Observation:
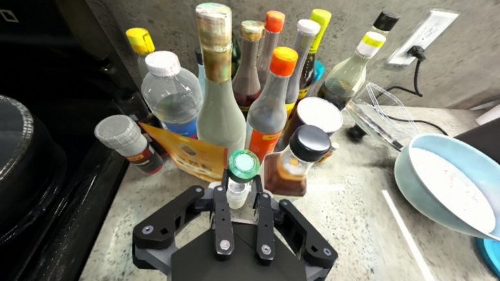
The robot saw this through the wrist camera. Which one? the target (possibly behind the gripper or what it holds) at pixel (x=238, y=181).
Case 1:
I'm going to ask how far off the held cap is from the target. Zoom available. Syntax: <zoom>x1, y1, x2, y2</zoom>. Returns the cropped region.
<zoom>190, 140, 290, 240</zoom>
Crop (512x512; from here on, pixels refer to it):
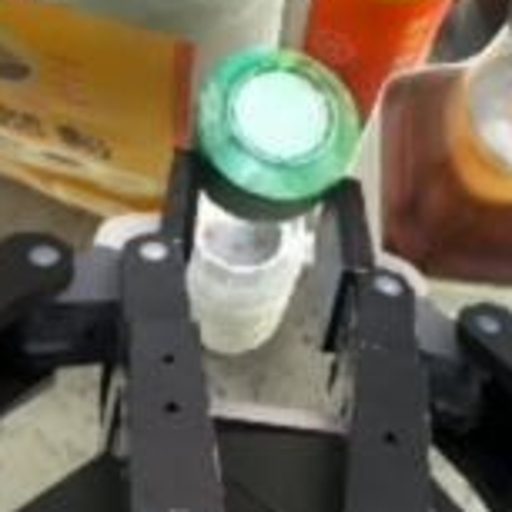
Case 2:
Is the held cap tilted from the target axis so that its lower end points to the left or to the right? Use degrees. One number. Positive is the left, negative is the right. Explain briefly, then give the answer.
Lower end at (263, 151)
20 mm back along its center line: (280, 116)
If it were straight, that would be at (269, 118)
The difference has a component of 11.3 px to the right
At about 4.21 px/mm, that's 11.3 / 4.21 = 2.7 mm
Its tail end leans asin(2.7 / 20) = 8° that way, so its lower end points to the left
Answer: 8
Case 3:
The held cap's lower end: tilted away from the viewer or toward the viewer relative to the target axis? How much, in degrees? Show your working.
Lower end at (263, 151)
20 mm back along its center line: (280, 116)
If it were straight, that would be at (269, 118)
The difference has a component of 4.0 px away from the viewer
At about 3.82 px/mm, that's 4.0 / 3.82 = 1.0 mm
Its tail end leans asin(1.0 / 20) = 3° that way, so its lower end points toward the viewer
Answer: 3° toward
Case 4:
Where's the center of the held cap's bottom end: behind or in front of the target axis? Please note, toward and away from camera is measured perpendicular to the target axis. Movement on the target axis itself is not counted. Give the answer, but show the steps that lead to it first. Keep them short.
Lower end at (263, 151), target at (246, 212)
Gap along the axis ≈ 30.1 mm
Pushed straight on, it lands at (256, 192)
Its miss has a component of 22.1 px away from the viewer
Scale that way ≈ 3.37 px/mm
Offset = 22.1 / 3.37 = 6.6 mm
Answer: Behind
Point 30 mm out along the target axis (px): (251, 174)
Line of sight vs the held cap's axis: 27°
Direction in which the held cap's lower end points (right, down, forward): [-0.25, 0.57, 0.78]
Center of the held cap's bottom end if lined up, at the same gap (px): (251, 174)
